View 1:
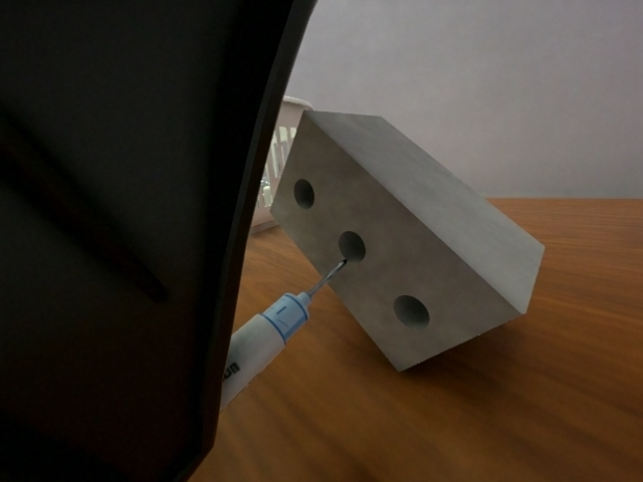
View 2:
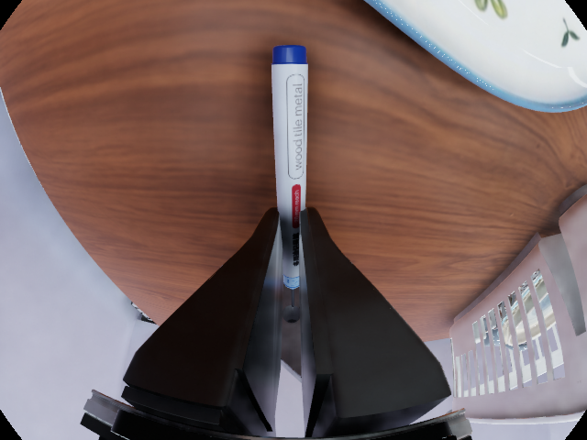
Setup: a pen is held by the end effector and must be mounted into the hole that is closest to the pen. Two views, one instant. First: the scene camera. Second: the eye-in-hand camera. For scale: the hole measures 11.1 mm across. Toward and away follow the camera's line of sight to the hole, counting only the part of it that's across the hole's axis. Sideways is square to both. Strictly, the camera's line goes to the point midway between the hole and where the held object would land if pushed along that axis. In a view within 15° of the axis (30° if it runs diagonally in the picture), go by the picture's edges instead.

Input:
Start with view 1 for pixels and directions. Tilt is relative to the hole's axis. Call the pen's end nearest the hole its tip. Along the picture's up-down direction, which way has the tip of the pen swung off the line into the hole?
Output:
Upward
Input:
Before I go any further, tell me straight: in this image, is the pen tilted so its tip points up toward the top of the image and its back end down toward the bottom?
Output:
Yes
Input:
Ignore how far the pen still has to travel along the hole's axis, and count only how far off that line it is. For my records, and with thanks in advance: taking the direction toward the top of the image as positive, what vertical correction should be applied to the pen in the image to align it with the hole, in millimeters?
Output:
+3 mm
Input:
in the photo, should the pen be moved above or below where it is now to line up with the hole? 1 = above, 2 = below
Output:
1
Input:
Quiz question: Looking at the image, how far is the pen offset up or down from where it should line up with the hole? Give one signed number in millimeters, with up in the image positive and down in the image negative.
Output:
-3 mm
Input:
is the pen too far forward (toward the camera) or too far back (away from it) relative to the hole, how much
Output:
too far back, 3 mm
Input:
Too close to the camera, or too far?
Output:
Too far.
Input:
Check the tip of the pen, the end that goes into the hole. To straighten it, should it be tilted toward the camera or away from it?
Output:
Away from it
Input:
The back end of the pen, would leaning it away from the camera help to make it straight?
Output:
No
